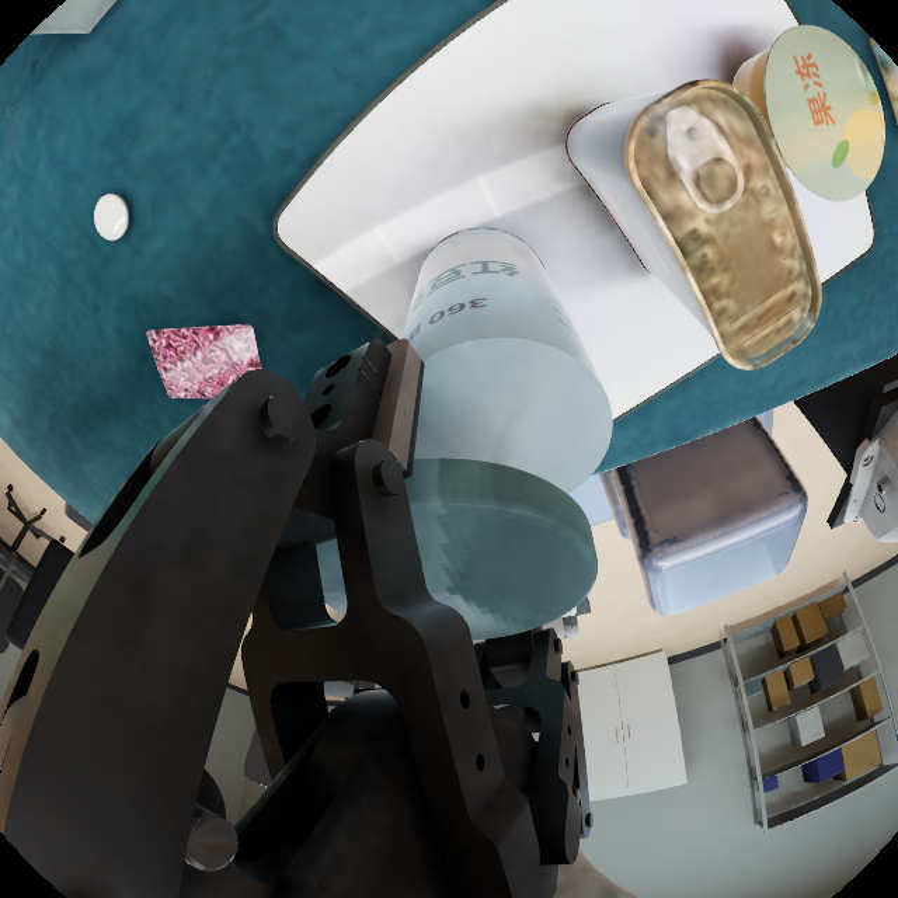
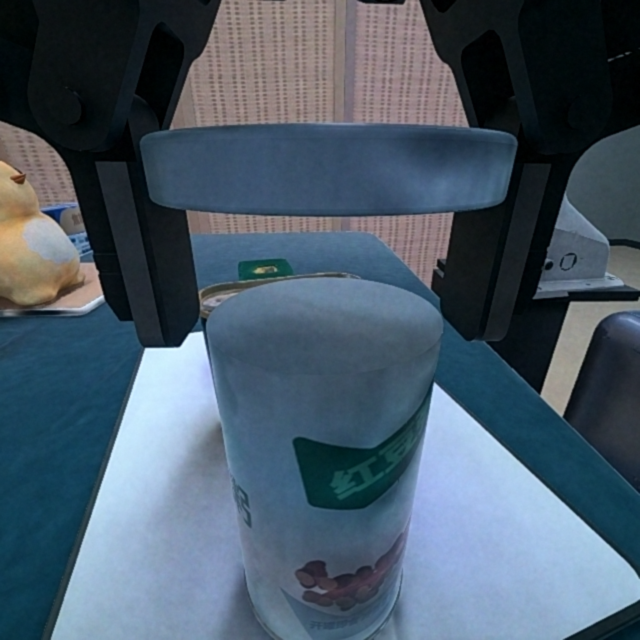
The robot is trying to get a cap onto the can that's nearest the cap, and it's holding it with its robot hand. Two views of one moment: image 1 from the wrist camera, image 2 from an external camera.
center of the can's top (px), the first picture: (497, 443)
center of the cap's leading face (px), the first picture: (448, 556)
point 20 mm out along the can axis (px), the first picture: (502, 499)
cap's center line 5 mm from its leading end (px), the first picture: (448, 574)
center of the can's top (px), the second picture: (324, 311)
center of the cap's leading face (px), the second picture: (326, 195)
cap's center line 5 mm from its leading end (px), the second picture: (326, 168)
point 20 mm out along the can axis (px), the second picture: (323, 240)
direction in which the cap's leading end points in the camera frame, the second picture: [0.00, 0.91, 0.42]
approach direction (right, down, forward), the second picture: [0.01, 0.91, 0.41]
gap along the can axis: 32 mm
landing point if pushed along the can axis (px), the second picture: (326, 333)
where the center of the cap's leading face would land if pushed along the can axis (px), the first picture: (452, 459)

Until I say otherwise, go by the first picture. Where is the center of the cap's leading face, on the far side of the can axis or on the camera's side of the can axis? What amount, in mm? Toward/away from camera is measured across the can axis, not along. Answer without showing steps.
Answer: 6 mm to the far side

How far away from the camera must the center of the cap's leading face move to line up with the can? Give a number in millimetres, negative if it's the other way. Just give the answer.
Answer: -6

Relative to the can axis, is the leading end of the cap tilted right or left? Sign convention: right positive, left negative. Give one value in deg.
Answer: 0

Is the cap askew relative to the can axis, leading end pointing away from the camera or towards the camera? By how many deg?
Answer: 1° towards

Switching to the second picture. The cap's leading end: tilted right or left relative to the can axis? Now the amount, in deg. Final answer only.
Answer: 1° left
